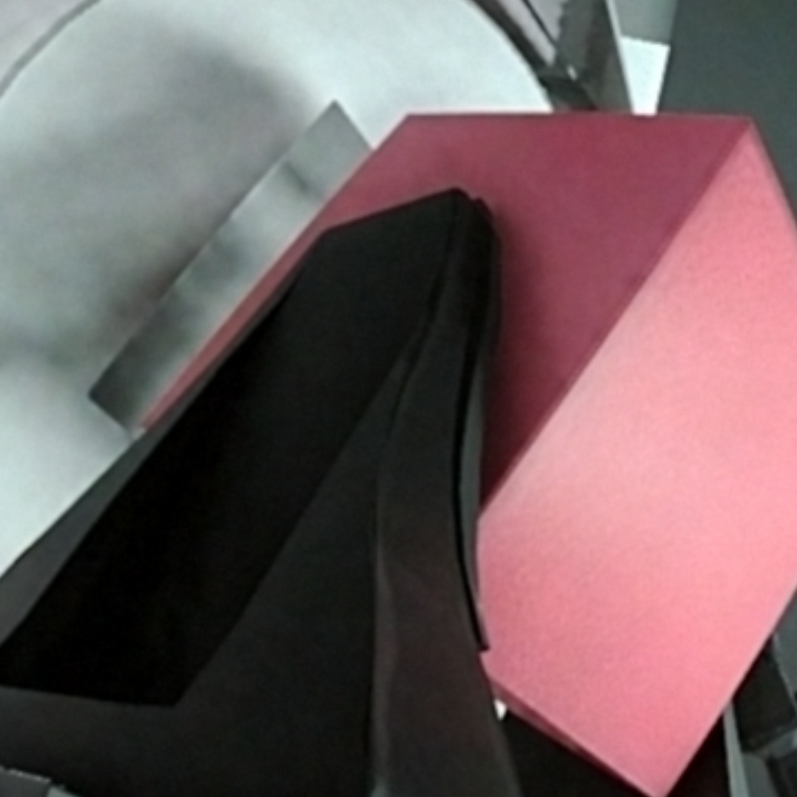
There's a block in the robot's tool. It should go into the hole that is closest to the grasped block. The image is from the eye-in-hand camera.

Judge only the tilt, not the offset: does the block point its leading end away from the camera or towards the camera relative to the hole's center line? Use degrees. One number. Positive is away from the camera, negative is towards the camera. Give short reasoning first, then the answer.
If it were straight, the block would be seen about 42° from end-on
It's seen about 38° from end-on
Its tail end leans 42 - 38 = 4° towards the camera, so its leading end points away from the camera
Answer: 4
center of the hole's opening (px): (326, 357)
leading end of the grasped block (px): (395, 386)
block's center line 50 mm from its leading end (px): (646, 474)
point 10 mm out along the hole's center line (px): (362, 368)
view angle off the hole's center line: 37 degrees
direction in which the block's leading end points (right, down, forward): [-0.63, -0.22, 0.75]
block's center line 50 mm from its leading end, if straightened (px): (664, 471)
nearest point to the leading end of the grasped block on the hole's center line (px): (397, 379)
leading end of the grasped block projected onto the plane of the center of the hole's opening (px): (325, 364)
